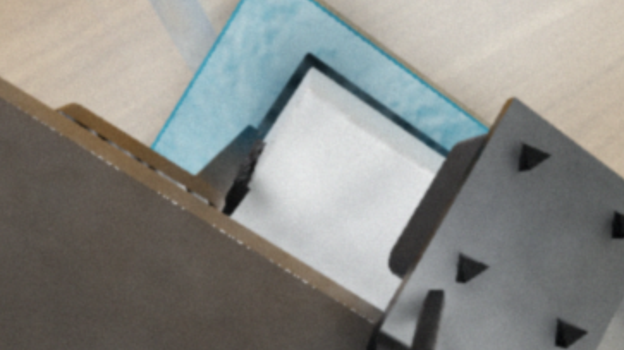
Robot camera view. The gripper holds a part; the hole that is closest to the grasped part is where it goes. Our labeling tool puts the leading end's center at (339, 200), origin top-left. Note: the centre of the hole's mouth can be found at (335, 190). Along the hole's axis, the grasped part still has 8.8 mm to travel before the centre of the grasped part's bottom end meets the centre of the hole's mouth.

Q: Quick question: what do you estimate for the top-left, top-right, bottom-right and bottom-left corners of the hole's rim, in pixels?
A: (308, 51), (472, 167), (358, 308), (199, 214)

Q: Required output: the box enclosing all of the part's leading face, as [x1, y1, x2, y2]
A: [208, 65, 469, 317]

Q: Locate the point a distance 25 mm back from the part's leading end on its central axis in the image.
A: (341, 222)

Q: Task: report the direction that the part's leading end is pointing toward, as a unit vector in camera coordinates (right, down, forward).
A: [-0.07, -0.30, 0.95]

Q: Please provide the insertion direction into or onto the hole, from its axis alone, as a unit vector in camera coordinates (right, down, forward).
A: [-0.05, -0.38, 0.93]

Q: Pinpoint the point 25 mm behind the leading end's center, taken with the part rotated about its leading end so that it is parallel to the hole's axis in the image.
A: (339, 228)

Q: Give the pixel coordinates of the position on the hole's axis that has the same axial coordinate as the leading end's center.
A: (335, 199)

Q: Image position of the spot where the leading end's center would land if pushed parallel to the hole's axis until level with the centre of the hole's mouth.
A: (338, 191)

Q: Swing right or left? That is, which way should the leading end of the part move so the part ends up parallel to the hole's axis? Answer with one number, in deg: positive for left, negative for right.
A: -1

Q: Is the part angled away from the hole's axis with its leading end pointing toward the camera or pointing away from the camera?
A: Away

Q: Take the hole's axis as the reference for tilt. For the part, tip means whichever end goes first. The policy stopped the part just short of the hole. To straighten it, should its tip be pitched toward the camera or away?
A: Its tip should be pitched toward the camera.
